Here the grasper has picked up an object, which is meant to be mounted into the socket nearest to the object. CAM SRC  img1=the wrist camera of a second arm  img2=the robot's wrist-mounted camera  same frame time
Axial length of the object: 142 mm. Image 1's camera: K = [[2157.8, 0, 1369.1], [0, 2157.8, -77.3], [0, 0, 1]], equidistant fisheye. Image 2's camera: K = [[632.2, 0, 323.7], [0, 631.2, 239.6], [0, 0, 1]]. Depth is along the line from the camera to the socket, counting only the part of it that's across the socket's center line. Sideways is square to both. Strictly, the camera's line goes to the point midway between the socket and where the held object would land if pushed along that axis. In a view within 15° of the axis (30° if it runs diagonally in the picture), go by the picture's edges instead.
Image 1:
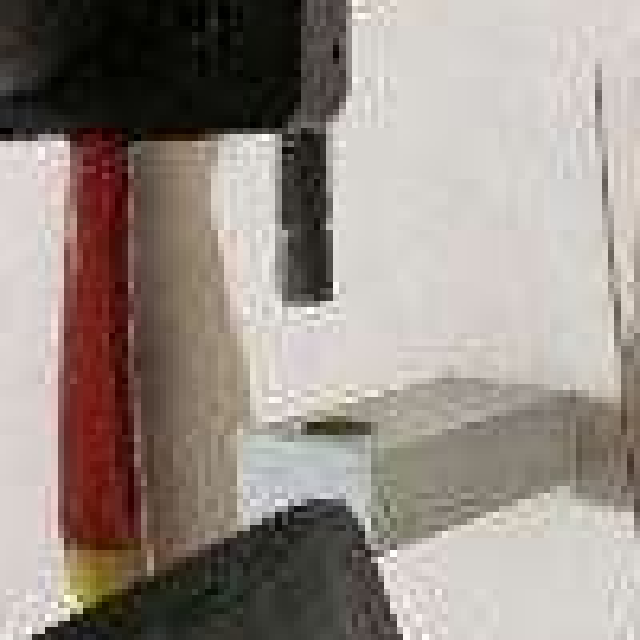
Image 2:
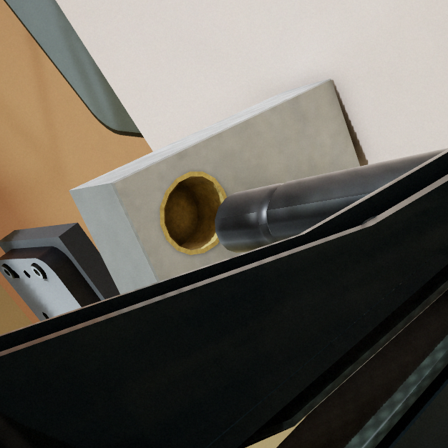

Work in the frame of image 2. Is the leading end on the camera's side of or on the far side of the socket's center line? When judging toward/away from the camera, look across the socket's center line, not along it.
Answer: camera's side
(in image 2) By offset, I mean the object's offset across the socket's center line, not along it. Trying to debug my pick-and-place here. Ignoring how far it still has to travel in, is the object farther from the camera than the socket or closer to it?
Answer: Closer
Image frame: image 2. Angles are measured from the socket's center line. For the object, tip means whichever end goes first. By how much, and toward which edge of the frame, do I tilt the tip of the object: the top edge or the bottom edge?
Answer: 3° toward the top edge
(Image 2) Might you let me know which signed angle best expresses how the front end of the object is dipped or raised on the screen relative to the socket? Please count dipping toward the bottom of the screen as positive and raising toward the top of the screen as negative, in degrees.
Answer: +3°
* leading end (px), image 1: (305, 302)
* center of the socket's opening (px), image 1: (341, 428)
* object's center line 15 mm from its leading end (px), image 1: (302, 214)
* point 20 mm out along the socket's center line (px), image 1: (339, 314)
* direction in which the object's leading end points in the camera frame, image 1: [0.01, 1.00, -0.05]
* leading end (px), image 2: (236, 223)
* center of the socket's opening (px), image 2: (196, 213)
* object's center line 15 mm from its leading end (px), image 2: (296, 214)
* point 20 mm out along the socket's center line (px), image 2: (259, 207)
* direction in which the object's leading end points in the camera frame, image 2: [-0.72, 0.08, 0.69]
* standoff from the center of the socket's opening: 23.0 mm
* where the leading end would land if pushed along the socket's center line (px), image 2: (162, 228)
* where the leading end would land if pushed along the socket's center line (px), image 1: (309, 435)
